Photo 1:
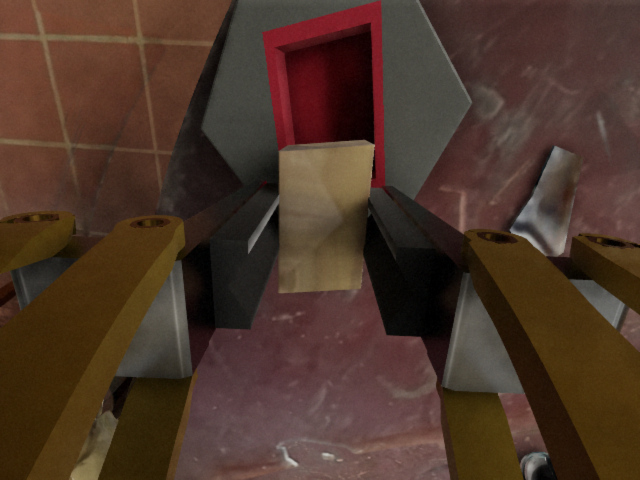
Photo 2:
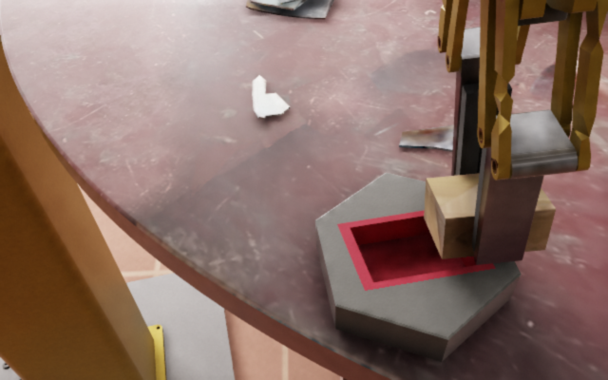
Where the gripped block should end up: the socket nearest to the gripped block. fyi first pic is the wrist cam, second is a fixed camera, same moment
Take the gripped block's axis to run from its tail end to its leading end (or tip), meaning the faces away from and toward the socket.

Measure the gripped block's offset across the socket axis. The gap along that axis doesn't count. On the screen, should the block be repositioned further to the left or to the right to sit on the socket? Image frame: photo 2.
It should be repositioned further to the left.

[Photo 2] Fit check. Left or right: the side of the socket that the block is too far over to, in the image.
Right

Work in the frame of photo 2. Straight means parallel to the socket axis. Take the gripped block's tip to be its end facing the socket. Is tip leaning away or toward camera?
toward

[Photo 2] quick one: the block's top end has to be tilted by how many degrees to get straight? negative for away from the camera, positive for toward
+4.6°

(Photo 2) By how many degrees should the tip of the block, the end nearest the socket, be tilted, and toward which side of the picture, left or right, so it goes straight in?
5.6° to the left

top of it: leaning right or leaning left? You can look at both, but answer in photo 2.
left

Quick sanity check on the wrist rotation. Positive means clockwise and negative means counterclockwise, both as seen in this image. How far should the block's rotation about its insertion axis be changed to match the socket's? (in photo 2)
-7.7°

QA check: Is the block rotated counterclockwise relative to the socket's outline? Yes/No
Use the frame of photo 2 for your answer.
No

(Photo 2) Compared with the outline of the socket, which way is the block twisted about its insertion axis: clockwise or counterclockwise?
It's twisted clockwise.

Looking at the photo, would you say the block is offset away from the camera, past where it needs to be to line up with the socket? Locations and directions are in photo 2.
Yes

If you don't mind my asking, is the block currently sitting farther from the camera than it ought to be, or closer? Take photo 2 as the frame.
farther

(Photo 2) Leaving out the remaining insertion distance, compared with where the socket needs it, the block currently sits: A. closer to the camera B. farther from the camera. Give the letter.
B
